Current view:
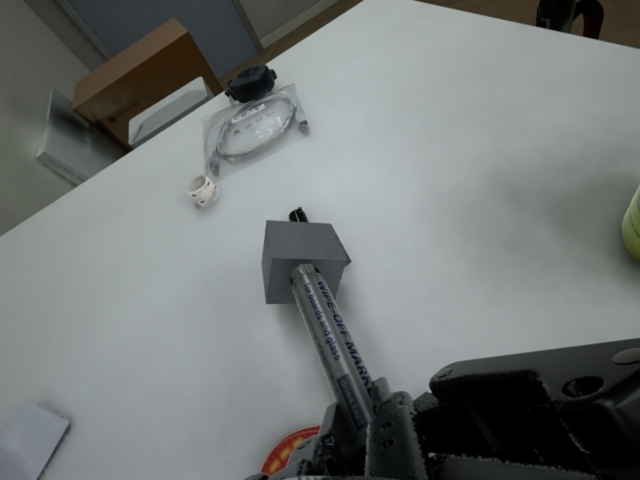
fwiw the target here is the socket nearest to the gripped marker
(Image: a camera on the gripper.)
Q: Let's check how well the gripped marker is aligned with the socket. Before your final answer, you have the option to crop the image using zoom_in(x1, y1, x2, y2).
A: zoom_in(220, 210, 370, 360)
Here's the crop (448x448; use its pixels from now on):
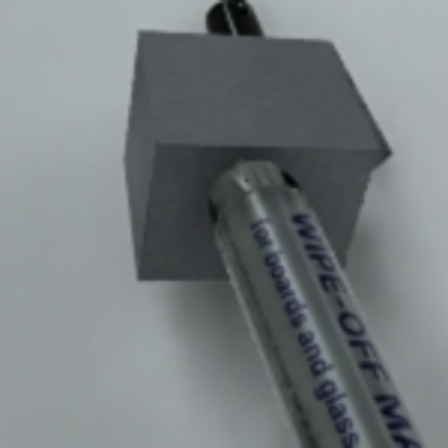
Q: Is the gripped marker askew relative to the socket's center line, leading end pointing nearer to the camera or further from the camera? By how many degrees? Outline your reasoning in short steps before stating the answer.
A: If it were straight, the gripped marker would be seen about 40° from end-on
It's seen about 52° from end-on
Its tail end leans 52 - 40 = 12° further from the camera, so its leading end points nearer to the camera
Answer: 12 degrees nearer
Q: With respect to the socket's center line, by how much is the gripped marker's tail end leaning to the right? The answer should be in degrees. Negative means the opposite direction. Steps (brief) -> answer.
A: Leading end at (237, 163)
50 mm back along its center line: (333, 384)
If it were straight, that would be at (289, 362)
The difference has a component of 38.4 px to the right
At about 6.31 px/mm, that's 38.4 / 6.31 = 6.1 mm
Its tail end leans asin(6.1 / 50) = 7° that way, so its leading end points to the left
Answer: +7
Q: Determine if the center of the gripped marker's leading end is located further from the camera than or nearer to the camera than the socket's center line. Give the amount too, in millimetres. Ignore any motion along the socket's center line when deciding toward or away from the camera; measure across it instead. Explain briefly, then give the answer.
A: Leading end at (237, 163), socket at (255, 203)
Gap along the axis ≈ 1.5 mm
Pushed straight in, it lands at (236, 158)
Its miss has a component of 48.9 px nearer to the camera
Scale that way ≈ 3.79 px/mm
Offset = 48.9 / 3.79 = 12.9 mm
Answer: 12.9 mm nearer
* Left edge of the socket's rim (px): (209, 216)
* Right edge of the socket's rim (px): (300, 191)
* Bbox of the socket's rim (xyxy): [208, 166, 301, 239]
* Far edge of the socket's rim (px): (264, 237)
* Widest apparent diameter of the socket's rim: 94 px
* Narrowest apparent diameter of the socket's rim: 70 px
